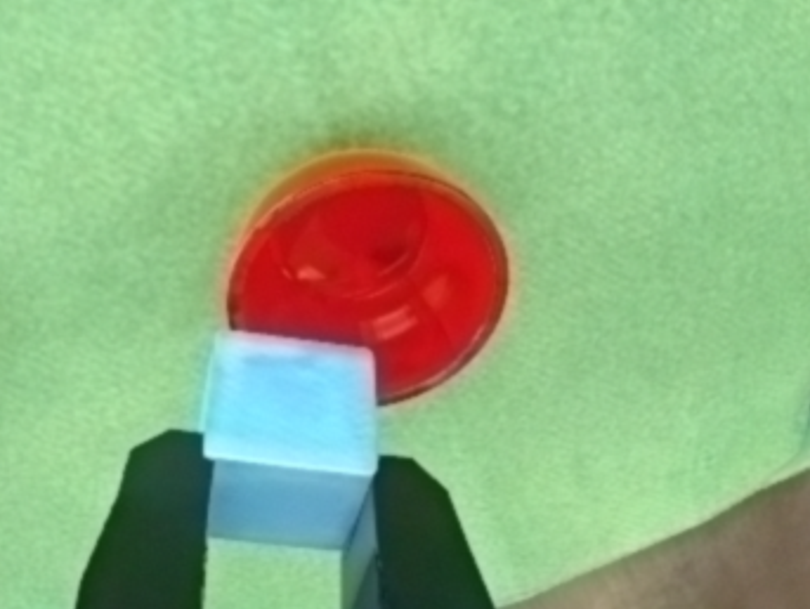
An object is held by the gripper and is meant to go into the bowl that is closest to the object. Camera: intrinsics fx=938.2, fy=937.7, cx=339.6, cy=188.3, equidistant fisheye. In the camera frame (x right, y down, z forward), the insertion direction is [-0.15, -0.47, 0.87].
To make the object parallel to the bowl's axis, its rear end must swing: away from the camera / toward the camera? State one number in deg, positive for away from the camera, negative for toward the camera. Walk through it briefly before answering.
Leading end at (283, 382)
20 mm back along its center line: (279, 489)
If it were straight, that would be at (297, 470)
The difference has a component of 17.2 px away from the camera
At about 4.78 px/mm, that's 17.2 / 4.78 = 3.6 mm
Its rear end leans asin(3.6 / 20) = 10° that way, so its leading end points toward the camera
Answer: -10

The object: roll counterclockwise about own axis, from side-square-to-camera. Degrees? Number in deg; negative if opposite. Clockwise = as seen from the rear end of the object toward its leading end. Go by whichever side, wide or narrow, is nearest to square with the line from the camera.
-8

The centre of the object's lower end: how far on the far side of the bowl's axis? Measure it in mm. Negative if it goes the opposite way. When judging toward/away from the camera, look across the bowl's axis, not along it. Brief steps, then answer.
Leading end at (283, 382), bowl at (371, 301)
Gap along the axis ≈ 8.6 mm
Pushed straight in, it lands at (278, 350)
Its miss has a component of 27.0 px away from the camera
Scale that way ≈ 4.81 px/mm
Offset = 27.0 / 4.81 = 5.6 mm
Answer: +5.6

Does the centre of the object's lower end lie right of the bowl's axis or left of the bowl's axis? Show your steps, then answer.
Leading end at (283, 382), bowl at (371, 301)
Gap along the axis ≈ 8.6 mm
Pushed straight in, it lands at (278, 350)
Its miss has a component of 102.2 px left
Scale that way ≈ 6.06 px/mm
Offset = 102.2 / 6.06 = 16.9 mm
Answer: left

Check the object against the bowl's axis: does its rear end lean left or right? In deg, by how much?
left, 10°

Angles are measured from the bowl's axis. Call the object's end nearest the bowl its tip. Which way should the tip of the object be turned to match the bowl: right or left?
Left

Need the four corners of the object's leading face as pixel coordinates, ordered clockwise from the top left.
(215, 325), (374, 346), (342, 432), (200, 414)

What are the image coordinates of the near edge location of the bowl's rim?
(350, 189)

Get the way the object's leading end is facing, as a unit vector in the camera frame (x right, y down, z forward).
[-0.01, -0.64, 0.77]
